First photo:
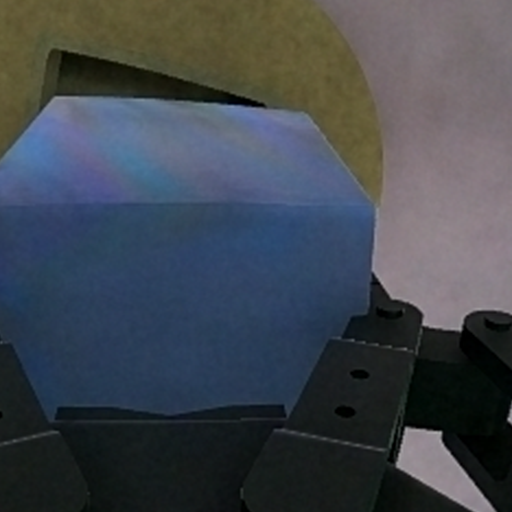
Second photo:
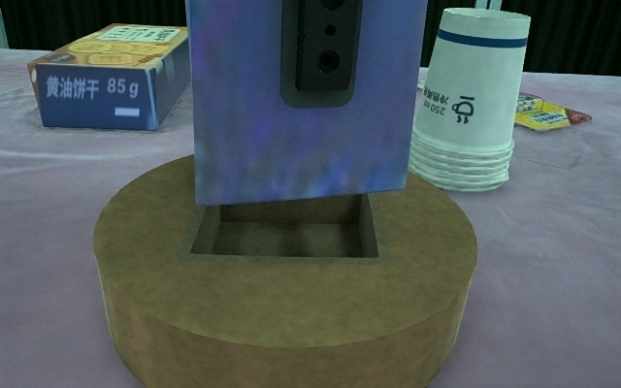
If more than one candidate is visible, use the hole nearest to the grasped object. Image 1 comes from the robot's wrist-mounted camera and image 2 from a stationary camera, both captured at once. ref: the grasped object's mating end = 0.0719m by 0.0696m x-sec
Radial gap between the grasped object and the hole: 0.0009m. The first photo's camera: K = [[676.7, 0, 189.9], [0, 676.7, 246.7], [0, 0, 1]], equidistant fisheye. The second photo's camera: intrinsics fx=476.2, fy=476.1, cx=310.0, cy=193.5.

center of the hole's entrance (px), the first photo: (135, 184)
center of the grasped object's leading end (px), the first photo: (178, 228)
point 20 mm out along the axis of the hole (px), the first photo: (131, 203)
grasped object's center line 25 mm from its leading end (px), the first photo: (178, 264)
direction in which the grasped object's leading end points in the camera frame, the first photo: [-0.01, -0.37, 0.93]
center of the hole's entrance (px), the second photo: (290, 210)
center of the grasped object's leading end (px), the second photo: (291, 157)
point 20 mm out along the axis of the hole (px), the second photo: (291, 169)
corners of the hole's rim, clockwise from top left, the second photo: (219, 172), (363, 179), (384, 260), (189, 253)
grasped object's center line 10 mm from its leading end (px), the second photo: (291, 133)
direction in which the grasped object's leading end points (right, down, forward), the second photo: [-0.04, 0.88, 0.47]
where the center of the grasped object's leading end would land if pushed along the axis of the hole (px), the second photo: (288, 227)
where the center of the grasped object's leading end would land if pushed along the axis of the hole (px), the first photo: (179, 196)
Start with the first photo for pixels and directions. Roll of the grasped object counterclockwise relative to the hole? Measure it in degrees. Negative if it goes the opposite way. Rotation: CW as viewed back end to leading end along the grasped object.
+11
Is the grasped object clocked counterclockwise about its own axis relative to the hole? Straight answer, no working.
yes
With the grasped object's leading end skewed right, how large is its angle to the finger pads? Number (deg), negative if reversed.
0
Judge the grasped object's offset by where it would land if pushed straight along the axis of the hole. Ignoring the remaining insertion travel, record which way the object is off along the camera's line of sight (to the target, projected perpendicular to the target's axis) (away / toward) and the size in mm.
Away, 2.0 mm
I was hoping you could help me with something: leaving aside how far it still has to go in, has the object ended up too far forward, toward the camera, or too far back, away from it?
back
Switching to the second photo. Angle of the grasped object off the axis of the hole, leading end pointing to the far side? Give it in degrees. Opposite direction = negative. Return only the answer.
0
